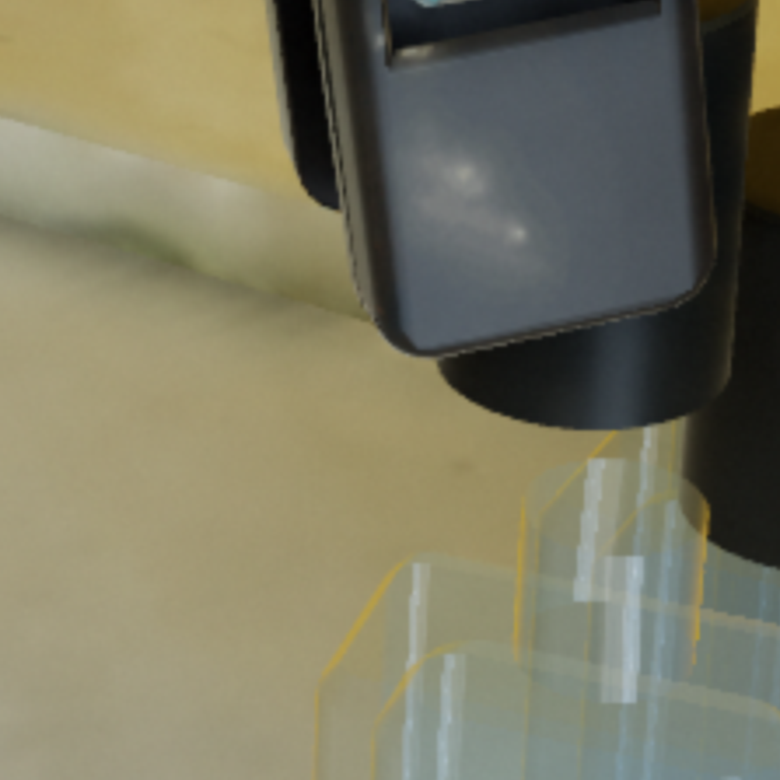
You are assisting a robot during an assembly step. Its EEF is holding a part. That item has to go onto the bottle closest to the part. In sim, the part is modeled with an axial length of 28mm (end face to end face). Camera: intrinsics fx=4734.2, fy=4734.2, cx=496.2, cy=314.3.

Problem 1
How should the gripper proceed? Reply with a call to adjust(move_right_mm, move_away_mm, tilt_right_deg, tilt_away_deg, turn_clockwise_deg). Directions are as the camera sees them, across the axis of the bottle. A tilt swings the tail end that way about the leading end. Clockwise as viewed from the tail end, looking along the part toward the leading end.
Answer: adjust(2.8, 2.0, 0, -2, 0)

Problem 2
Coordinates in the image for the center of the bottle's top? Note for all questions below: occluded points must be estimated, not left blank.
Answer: [615, 506]

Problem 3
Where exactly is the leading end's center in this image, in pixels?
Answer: [582, 359]

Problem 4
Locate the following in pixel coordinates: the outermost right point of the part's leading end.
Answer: [730, 369]

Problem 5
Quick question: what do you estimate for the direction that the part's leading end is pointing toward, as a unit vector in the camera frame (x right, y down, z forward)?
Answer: [-0.05, 0.89, 0.45]

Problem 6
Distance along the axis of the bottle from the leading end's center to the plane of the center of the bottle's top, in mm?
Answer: 12.2 mm

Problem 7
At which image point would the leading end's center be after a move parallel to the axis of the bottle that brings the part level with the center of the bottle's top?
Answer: [571, 519]
